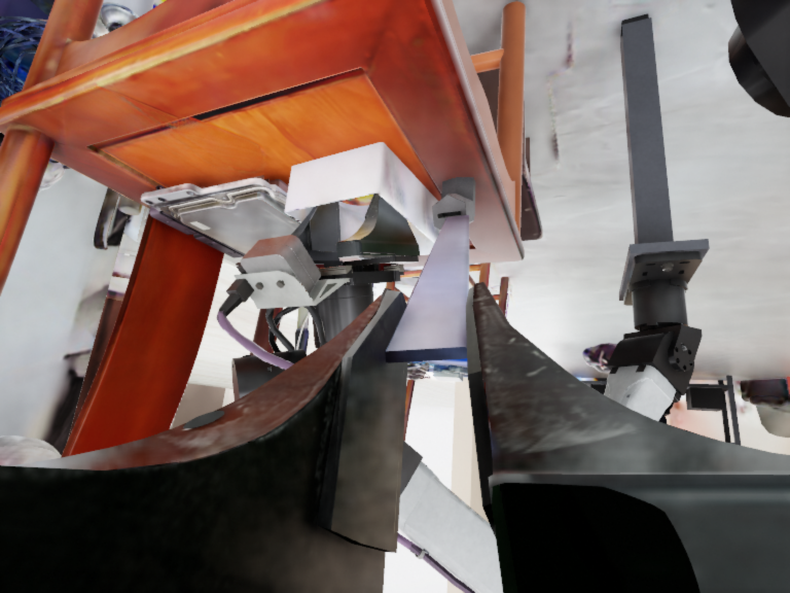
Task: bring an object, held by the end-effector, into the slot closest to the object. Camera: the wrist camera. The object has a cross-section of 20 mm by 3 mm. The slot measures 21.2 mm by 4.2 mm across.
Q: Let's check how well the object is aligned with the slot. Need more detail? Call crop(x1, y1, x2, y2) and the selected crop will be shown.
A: crop(420, 160, 530, 270)
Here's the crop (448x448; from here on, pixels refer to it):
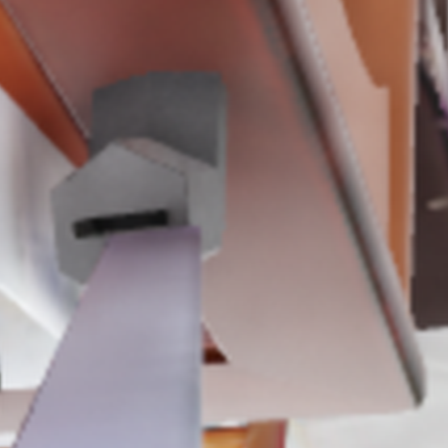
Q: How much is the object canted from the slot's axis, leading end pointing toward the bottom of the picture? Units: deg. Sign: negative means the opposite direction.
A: -2
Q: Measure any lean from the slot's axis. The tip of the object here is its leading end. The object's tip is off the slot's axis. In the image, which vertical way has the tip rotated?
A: Up
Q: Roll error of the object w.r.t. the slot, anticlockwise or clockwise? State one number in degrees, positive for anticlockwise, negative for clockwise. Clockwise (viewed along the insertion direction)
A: -1
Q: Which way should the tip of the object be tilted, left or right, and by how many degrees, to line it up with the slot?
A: Right, 12 degrees
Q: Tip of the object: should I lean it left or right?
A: Right.
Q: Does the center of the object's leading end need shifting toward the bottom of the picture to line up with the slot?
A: no
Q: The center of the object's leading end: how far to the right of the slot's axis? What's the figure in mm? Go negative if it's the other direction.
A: 8.2
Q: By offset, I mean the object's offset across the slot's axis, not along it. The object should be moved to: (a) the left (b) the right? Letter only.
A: a
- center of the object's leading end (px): (154, 237)
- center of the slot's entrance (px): (120, 224)
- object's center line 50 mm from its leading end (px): (147, 266)
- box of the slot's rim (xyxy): [72, 209, 169, 239]
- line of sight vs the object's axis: 6°
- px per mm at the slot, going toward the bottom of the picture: 4.7
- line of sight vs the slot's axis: 15°
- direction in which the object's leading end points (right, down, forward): [0.16, -0.28, 0.95]
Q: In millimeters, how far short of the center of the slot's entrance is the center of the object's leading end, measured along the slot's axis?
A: Can't tell exactly from this far: about 0 to 34 mm. A closer look would help.
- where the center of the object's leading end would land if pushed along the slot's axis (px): (157, 236)
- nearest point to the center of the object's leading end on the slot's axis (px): (117, 225)
